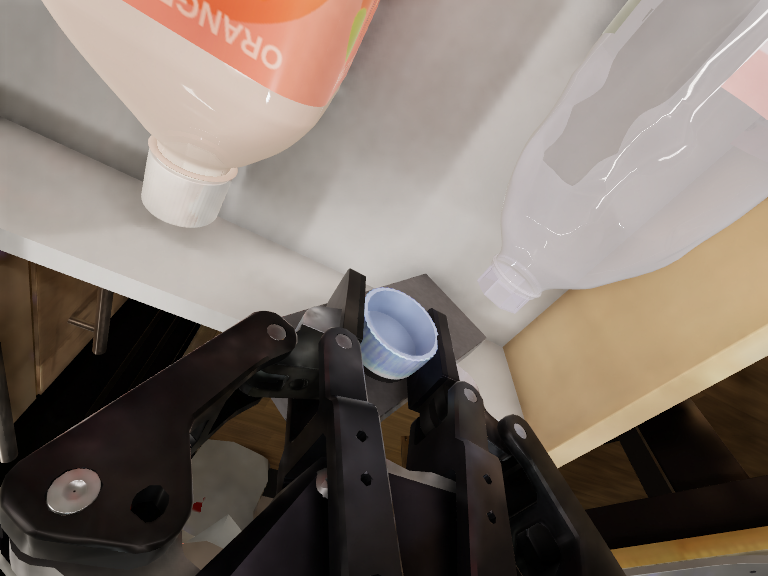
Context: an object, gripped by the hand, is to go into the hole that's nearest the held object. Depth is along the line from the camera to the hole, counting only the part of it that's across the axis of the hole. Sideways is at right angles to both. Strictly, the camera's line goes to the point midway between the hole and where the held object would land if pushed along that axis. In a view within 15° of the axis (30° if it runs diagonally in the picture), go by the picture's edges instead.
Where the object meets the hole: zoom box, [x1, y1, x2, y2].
[250, 290, 440, 480]
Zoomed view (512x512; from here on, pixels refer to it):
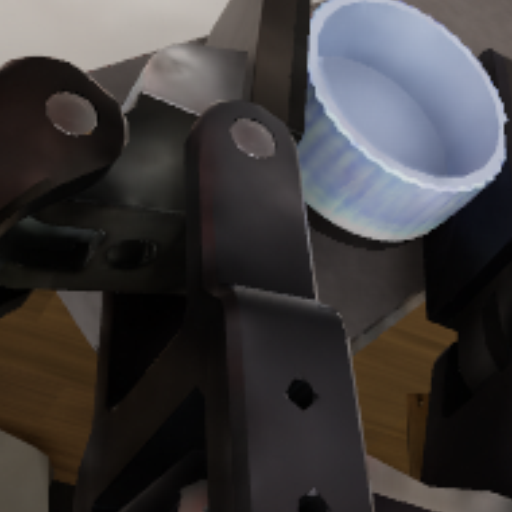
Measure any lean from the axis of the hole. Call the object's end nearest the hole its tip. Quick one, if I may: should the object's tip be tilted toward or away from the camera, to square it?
Toward
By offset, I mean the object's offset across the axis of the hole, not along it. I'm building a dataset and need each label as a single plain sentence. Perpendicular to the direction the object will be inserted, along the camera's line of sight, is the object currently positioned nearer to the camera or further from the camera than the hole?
It is positioned nearer to the camera.
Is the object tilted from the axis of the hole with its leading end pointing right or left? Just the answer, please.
Left
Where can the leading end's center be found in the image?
(356, 142)
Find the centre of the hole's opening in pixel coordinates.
(344, 156)
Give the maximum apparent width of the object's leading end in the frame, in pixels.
229 px
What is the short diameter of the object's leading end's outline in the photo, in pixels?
152 px
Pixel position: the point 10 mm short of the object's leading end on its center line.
(393, 101)
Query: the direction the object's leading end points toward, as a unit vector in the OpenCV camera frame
[-0.51, 0.64, 0.58]
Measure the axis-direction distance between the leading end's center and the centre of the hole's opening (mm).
16 mm
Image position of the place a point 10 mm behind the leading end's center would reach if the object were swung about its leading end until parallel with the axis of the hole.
(392, 98)
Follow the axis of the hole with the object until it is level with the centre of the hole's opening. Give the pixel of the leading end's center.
(305, 204)
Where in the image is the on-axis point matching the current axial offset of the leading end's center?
(393, 96)
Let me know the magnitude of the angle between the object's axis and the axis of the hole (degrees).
3°
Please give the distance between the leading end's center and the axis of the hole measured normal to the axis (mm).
14 mm
